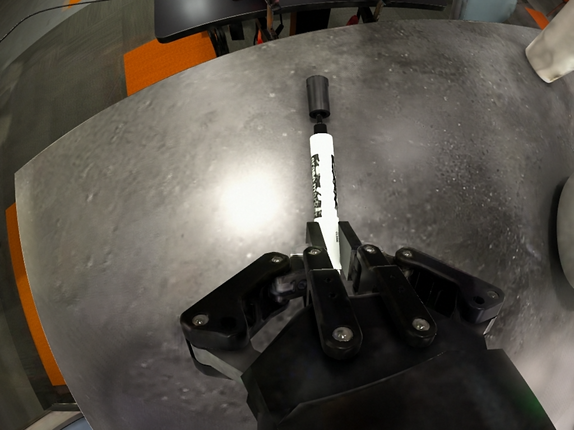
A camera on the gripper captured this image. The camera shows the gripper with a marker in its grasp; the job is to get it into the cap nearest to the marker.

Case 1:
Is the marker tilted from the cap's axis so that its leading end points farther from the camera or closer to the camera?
farther

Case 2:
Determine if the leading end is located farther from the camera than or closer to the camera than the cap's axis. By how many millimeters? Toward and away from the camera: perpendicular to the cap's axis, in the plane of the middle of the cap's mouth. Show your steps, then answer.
Leading end at (319, 114), cap at (319, 114)
Gap along the axis ≈ 2.5 mm
Pushed straight in, it lands at (318, 111)
Its miss has a component of 3.2 px closer to the camera
Scale that way ≈ 0.62 px/mm
Offset = 3.2 / 0.62 = 5.2 mm
Answer: 5.2 mm closer
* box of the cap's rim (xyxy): [312, 111, 326, 117]
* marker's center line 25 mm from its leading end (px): (321, 143)
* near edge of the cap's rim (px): (319, 111)
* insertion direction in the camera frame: [-0.02, -0.99, 0.12]
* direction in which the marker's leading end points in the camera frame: [-0.02, -0.98, 0.21]
